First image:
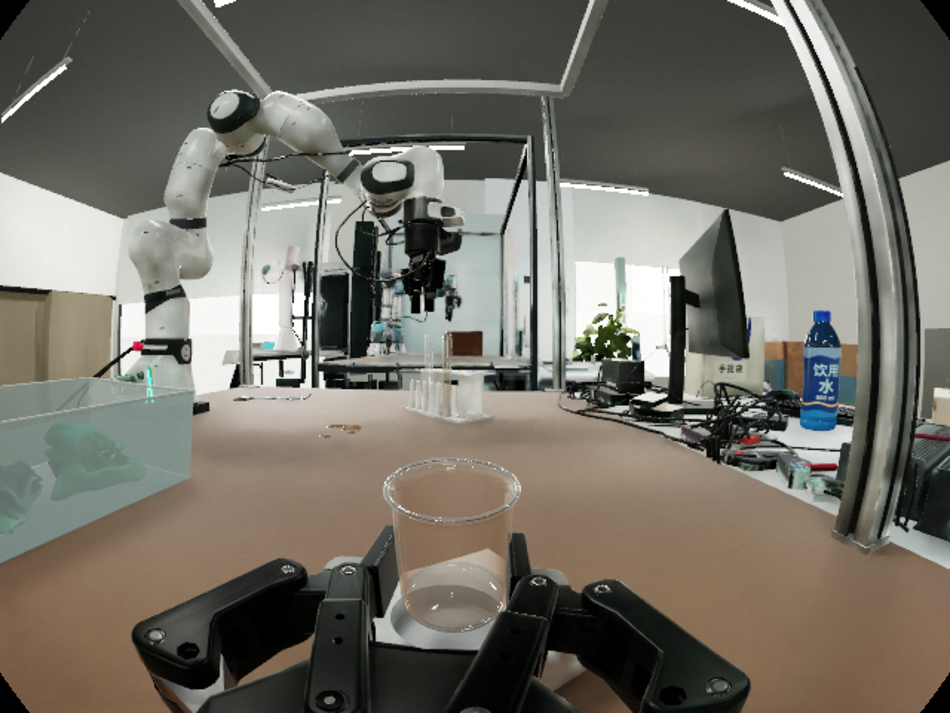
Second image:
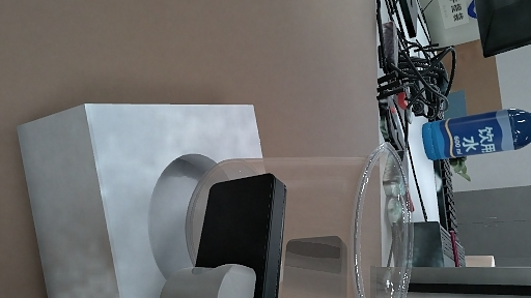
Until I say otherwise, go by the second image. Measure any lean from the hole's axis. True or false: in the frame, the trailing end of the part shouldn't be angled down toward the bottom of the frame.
True
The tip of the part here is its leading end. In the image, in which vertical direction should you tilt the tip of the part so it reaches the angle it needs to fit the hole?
Down
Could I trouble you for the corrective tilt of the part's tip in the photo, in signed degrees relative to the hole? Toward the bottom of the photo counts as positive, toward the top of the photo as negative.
+7°
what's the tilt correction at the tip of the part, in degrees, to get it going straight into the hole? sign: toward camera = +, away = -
+3°
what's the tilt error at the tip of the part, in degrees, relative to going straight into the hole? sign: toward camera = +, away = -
-3°
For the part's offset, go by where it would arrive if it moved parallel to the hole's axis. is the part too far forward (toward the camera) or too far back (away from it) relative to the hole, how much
too far back, 3.2 mm
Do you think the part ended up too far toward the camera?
No
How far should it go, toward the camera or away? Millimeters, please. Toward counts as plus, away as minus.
+3.2 mm
